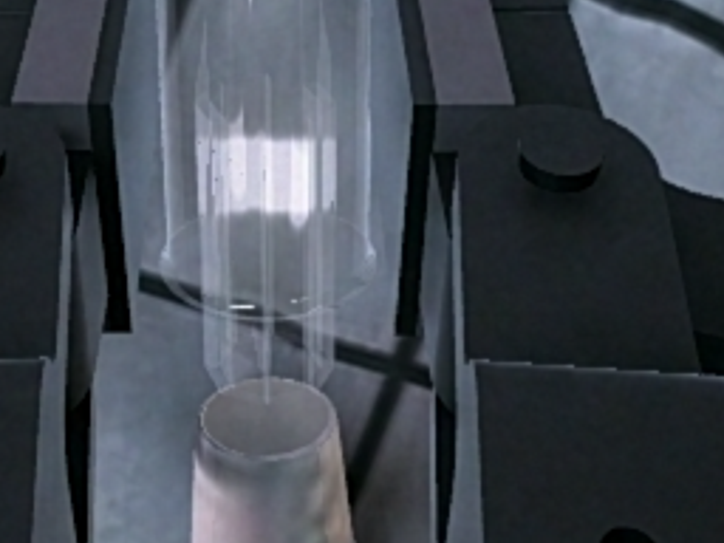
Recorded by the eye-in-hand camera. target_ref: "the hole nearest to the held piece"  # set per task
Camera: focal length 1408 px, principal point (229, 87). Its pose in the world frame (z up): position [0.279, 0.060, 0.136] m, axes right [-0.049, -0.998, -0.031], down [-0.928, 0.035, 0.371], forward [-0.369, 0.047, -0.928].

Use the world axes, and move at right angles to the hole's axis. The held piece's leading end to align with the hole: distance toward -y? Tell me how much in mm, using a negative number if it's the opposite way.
-0.7
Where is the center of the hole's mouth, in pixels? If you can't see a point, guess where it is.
(266, 415)
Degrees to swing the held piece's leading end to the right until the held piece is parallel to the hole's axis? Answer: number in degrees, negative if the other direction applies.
1
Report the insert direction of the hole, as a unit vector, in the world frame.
[-1.00, 0.00, -0.02]
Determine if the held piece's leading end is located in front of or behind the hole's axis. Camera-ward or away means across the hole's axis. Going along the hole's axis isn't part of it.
in front
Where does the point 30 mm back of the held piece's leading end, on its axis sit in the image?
(265, 95)
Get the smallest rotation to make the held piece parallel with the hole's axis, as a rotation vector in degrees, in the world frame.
[0, 2, 2]
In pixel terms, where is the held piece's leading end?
(269, 366)
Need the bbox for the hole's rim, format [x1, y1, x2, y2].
[203, 379, 329, 455]
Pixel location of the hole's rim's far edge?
(264, 379)
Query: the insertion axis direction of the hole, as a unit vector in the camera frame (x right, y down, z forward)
[0.05, 0.92, 0.39]
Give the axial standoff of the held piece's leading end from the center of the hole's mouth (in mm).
8.5 mm
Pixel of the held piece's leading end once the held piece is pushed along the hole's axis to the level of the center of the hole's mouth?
(272, 436)
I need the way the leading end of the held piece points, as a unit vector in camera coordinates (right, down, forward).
[0.02, 0.91, 0.42]
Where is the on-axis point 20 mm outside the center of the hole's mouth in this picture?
(258, 248)
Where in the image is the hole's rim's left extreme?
(202, 418)
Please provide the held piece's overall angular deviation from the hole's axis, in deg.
2°
